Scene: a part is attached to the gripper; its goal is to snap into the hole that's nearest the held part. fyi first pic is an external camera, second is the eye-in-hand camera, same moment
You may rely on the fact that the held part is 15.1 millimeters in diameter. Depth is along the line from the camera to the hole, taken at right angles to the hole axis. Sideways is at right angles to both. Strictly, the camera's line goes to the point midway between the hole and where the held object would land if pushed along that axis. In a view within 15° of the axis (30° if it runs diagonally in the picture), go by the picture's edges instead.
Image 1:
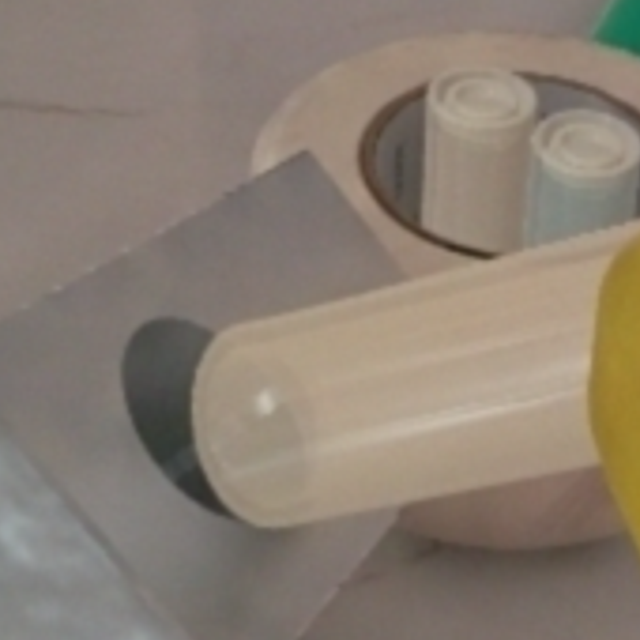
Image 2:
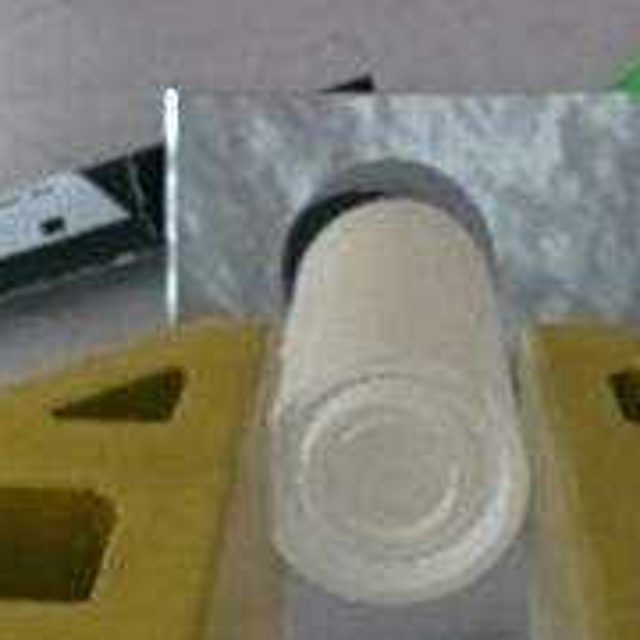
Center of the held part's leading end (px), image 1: (263, 426)
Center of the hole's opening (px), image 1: (217, 419)
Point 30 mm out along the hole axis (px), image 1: (522, 196)
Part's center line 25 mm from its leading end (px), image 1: (557, 358)
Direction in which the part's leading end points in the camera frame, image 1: [-0.88, 0.20, 0.43]
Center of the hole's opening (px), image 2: (391, 266)
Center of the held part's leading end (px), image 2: (394, 294)
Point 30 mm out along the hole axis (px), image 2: (449, 236)
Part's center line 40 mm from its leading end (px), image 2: (391, 479)
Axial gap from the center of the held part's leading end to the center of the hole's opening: 2.8 mm
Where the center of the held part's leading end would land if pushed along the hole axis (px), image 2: (390, 295)
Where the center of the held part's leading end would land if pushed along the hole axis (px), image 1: (237, 445)

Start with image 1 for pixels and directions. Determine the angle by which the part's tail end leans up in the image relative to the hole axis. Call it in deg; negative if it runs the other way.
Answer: -17.6

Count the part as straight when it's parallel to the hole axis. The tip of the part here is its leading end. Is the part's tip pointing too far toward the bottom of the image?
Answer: No

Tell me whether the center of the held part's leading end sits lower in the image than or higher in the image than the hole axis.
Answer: Lower

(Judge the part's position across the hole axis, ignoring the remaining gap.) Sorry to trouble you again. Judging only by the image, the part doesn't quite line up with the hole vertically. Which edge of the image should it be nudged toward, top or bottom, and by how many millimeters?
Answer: Top, 2.4 mm
